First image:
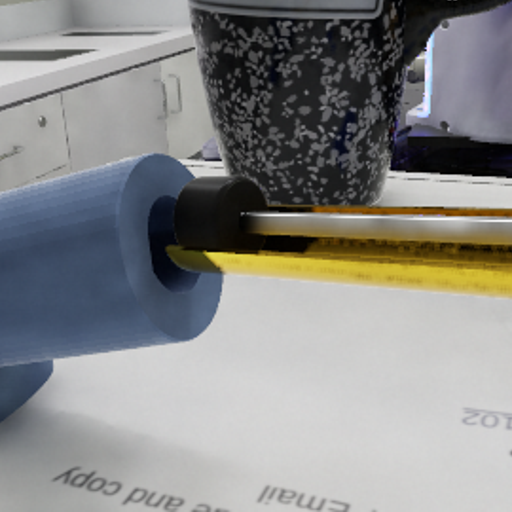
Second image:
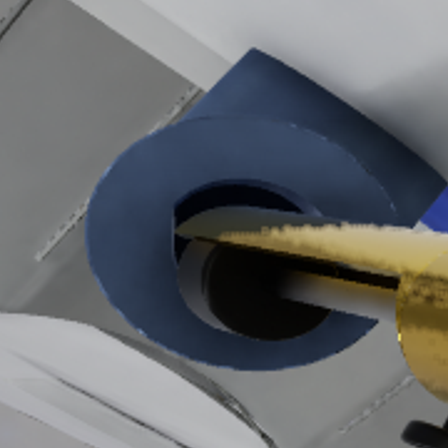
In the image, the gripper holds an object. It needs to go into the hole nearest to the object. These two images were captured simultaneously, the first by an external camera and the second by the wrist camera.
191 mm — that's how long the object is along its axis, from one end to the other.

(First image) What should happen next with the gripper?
Swing the object's back end 10° up in the image and 13° away from the camera, pivoting on its leading end. Shift the object 2.9 mm down in the image and 1.8 mm away from the camera. Then guide it straight in.
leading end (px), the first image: (196, 225)
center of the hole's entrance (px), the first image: (176, 245)
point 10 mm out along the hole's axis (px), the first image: (222, 236)
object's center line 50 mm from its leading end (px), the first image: (457, 235)
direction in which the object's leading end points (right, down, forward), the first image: [-0.79, -0.01, 0.61]
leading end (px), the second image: (247, 268)
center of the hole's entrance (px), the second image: (254, 244)
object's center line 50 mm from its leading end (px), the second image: (413, 303)
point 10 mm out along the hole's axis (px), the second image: (257, 245)
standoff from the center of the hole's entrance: 6.2 mm
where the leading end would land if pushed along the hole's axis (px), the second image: (245, 267)
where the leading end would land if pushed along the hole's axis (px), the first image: (168, 231)
